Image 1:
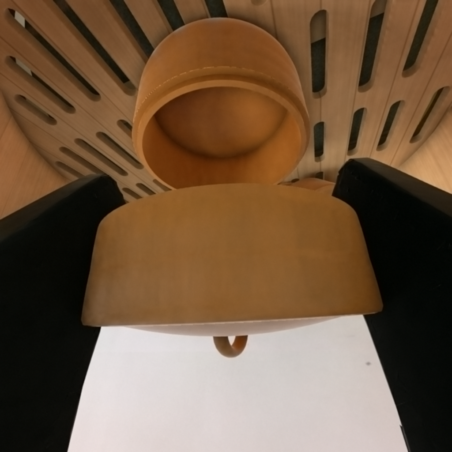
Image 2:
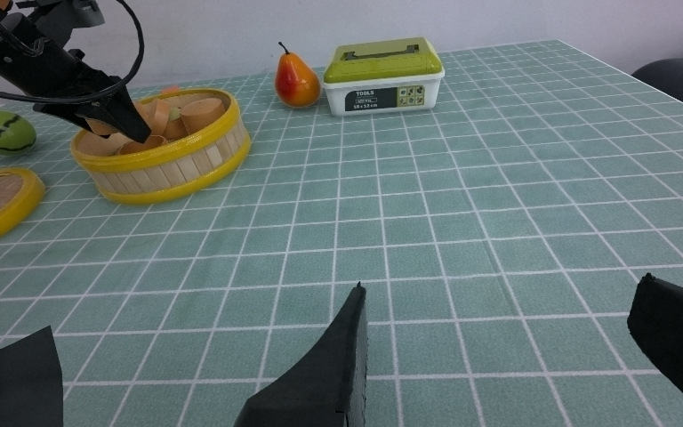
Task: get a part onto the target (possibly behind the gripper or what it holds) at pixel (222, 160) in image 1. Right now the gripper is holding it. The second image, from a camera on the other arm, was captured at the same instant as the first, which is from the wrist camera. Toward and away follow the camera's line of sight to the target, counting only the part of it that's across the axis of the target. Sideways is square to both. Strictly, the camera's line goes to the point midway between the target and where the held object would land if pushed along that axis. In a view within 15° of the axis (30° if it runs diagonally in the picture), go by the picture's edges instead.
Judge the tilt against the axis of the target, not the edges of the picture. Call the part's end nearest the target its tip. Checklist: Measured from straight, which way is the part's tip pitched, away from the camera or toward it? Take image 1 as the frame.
The tip is pitched 2° toward the camera.

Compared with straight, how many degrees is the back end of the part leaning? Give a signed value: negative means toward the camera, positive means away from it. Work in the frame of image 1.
+2°

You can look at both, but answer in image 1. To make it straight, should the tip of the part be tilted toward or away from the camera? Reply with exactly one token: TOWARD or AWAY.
AWAY

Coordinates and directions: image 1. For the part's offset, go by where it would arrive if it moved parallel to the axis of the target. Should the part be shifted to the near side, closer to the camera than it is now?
No

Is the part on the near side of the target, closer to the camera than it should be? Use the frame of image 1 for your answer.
Yes

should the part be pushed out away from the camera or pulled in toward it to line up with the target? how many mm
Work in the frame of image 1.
pushed out away from the camera, 7 mm

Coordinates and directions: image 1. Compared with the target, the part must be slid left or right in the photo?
Left
